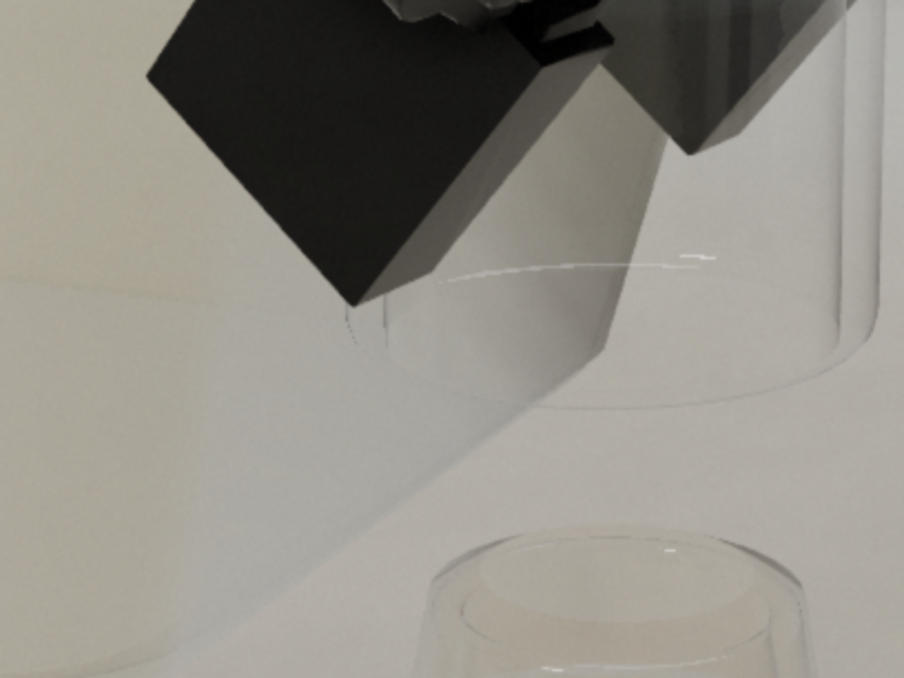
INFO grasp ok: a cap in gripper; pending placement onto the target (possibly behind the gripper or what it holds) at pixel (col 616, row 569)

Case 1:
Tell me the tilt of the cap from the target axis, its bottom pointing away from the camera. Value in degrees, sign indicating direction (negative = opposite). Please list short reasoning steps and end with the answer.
If it were straight, the cap would be seen about 75° from end-on
It's seen about 74° from end-on
Its rear end leans 75 - 74 = 1° toward the camera, so its bottom points away from the camera
Final answer: 1
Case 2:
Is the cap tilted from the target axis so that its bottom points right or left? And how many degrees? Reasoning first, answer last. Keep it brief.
Bottom at [612, 339]
20 mm back along its center line: [607, 30]
If it were straight, that would be at [614, 30]
The difference has a component of 7.2 px left
At about 16.03 px/mm, that's 7.2 / 16.03 = 0.4 mm
Its rear end leans asin(0.4 / 20) = 1° that way, so its bottom points right
Final answer: Right, 1°
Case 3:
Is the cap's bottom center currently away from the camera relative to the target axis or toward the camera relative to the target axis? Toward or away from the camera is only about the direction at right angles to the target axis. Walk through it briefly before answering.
Bottom at [612, 339], target at [616, 569]
Gap along the axis ≈ 15.0 mm
Pushed straight on, it lands at [610, 557]
Its miss has a component of 12.2 px away from the camera
Scale that way ≈ 5.42 px/mm
Offset = 12.2 / 5.42 = 2.3 mm
Final answer: Away
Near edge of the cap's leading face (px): [611, 419]
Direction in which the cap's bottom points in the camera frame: [0.02, 0.96, 0.27]
